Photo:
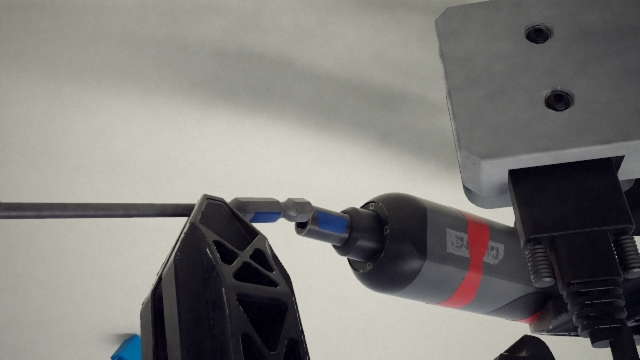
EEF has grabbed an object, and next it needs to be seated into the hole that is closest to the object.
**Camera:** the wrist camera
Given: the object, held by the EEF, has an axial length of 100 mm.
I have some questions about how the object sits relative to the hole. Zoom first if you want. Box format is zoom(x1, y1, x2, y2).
zoom(220, 100, 390, 270)
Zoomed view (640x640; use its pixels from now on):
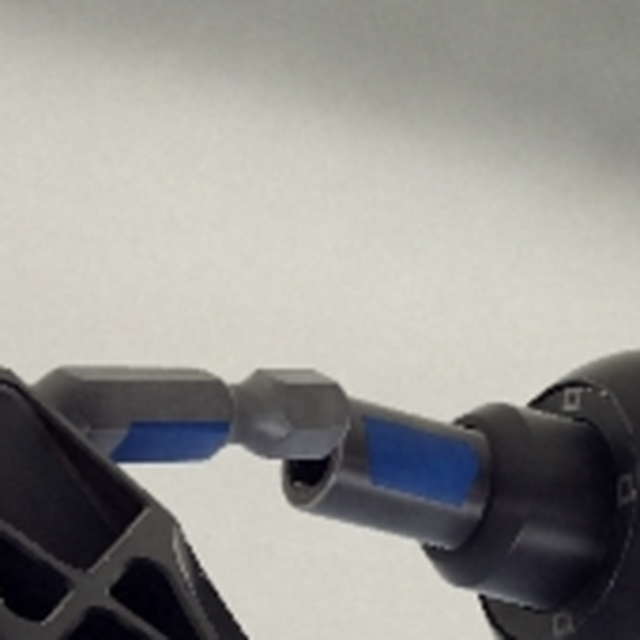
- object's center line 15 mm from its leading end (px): (178, 414)
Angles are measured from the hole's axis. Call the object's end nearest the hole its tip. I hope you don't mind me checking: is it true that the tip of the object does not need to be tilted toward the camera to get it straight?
No
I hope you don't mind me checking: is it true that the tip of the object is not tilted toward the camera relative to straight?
Yes
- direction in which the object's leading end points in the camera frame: [0.73, 0.03, 0.68]
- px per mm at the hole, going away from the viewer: 5.7
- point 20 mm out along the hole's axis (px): (93, 392)
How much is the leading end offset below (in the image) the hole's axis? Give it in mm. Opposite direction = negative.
-3.2
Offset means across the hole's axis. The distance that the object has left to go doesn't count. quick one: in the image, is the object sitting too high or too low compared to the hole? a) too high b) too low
a
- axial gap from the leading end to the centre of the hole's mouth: 3.7 mm
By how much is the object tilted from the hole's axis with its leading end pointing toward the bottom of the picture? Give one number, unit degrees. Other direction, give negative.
-11.6
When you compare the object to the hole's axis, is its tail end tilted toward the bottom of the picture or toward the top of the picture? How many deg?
11.6° down
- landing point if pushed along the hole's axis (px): (367, 424)
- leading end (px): (327, 413)
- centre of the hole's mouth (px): (310, 450)
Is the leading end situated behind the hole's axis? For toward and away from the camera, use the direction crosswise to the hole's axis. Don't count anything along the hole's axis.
no
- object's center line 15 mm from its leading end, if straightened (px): (159, 367)
